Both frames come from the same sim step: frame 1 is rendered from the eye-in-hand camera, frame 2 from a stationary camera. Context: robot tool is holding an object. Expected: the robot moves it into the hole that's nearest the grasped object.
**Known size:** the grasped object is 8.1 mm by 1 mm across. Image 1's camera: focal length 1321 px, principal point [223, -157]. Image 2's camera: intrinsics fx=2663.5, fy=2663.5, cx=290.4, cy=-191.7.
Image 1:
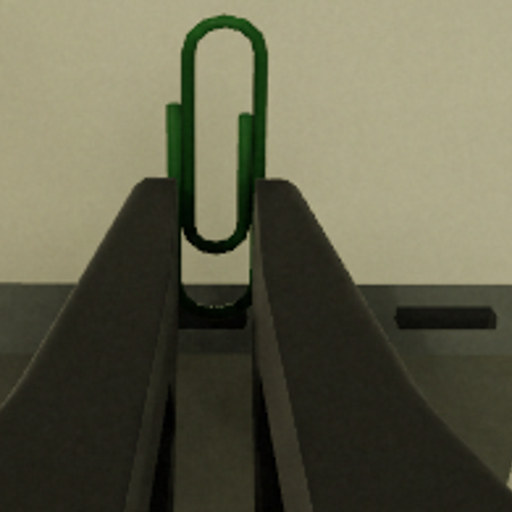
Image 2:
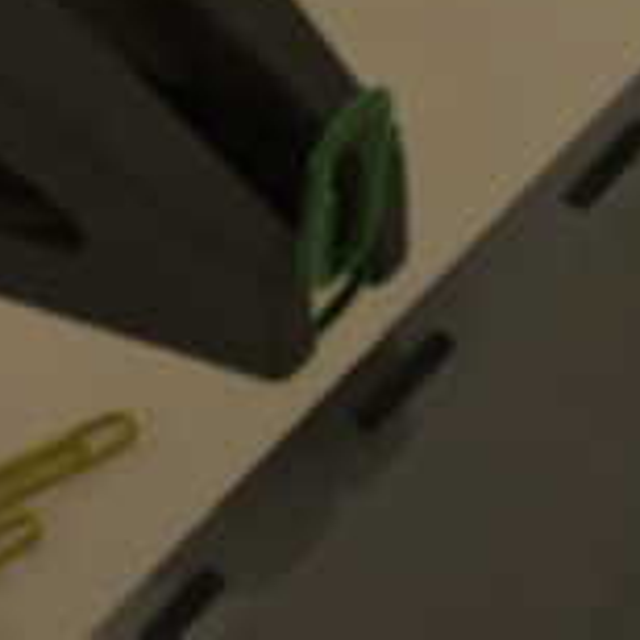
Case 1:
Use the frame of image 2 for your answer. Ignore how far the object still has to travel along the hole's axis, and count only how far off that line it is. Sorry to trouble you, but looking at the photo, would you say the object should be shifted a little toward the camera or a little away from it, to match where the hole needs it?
toward

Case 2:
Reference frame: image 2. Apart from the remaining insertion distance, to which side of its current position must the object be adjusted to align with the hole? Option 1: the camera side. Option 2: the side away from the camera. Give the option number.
1

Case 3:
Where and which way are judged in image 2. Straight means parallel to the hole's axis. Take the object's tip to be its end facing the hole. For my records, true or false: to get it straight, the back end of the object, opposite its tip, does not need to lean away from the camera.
False

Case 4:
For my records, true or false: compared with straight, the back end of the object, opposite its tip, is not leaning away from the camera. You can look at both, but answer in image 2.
True

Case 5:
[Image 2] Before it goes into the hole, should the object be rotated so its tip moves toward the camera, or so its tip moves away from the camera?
It should be rotated so its tip moves toward the camera.

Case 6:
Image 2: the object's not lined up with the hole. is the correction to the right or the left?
to the right

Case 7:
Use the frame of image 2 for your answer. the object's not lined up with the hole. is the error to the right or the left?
to the left

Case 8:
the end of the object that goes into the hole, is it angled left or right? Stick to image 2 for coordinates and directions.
left

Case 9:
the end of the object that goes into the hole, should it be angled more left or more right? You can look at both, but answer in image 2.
right
